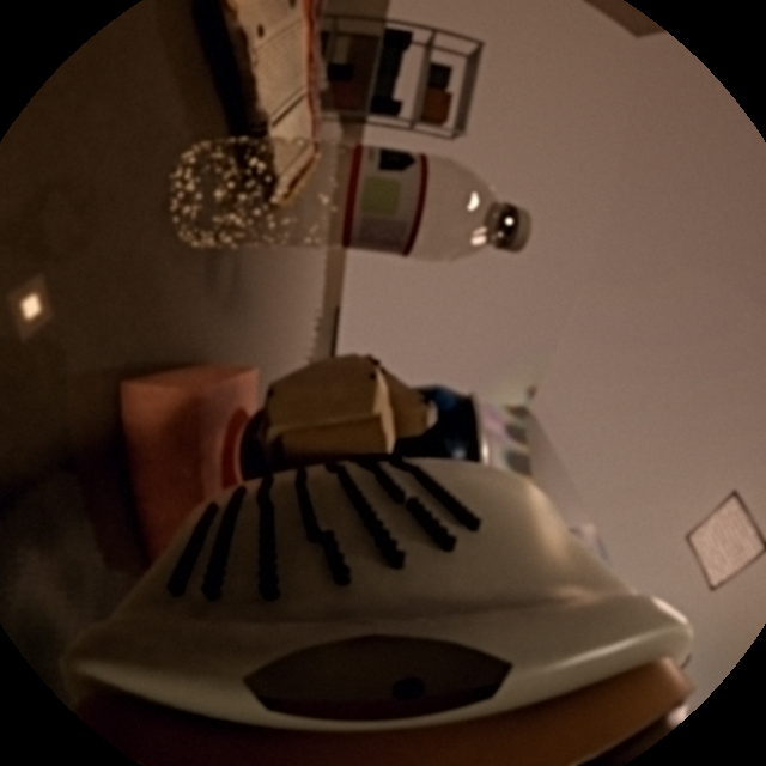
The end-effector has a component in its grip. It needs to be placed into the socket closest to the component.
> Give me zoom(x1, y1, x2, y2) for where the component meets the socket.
zoom(170, 250, 580, 660)
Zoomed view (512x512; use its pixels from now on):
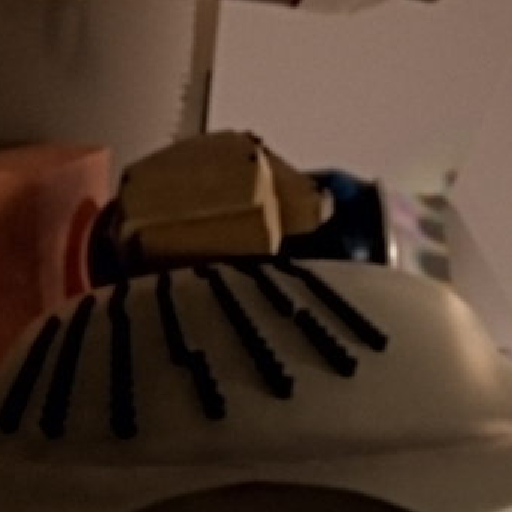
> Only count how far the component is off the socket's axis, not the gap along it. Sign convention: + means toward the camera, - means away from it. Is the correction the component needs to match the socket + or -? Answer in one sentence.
The correction is -.
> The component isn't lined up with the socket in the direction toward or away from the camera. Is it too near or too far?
Too near
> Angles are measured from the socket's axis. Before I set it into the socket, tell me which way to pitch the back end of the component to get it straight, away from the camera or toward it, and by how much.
Away from the camera by 24.2°
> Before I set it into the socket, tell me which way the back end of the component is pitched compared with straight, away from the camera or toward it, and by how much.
Toward the camera by 24.2°
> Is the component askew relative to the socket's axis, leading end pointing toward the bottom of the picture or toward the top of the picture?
down
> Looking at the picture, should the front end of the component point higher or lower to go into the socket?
higher
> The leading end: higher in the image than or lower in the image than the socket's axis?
higher
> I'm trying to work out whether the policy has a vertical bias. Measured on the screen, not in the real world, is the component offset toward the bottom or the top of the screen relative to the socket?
Top
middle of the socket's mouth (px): (86, 263)
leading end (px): (116, 262)
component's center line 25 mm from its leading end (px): (161, 261)
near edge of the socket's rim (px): (64, 260)
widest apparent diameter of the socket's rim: 134 px
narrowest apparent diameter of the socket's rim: 38 px
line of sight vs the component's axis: 53.8°
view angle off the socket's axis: 73.5°
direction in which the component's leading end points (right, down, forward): [-0.97, 0.12, 0.23]
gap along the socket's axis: 18.6 mm
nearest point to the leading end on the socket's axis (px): (120, 266)
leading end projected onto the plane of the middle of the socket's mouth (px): (79, 257)
